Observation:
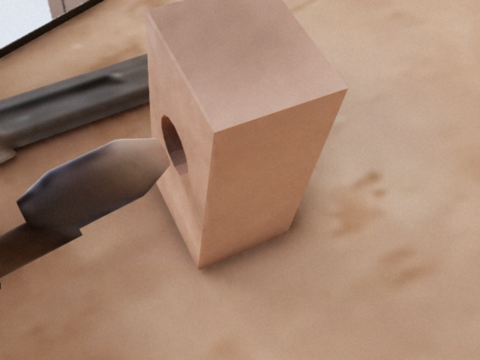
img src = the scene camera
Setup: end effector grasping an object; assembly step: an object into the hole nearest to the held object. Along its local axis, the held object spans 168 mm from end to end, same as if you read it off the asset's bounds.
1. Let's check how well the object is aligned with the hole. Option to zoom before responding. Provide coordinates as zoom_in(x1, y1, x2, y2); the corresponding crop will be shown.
zoom_in(0, 0, 290, 290)
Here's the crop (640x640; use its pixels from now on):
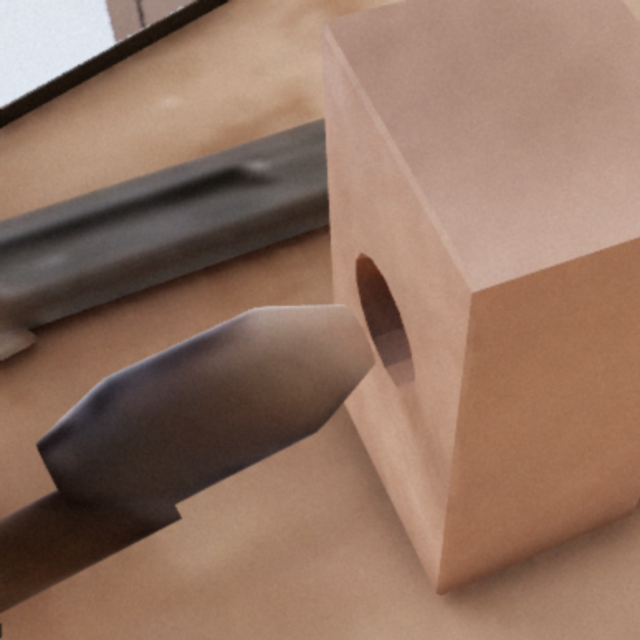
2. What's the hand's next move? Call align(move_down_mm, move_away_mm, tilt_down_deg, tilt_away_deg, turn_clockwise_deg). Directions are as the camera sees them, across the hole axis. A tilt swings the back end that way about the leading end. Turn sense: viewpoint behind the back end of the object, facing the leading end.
align(-0.1, -1.7, -8, 0, 0)
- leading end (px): (358, 335)
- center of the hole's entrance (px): (384, 325)
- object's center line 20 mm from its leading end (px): (219, 405)
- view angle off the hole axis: 77°
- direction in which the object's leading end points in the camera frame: [0.83, -0.46, 0.31]
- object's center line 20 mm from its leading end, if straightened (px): (210, 384)
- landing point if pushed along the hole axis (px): (382, 327)
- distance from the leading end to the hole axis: 1.7 mm
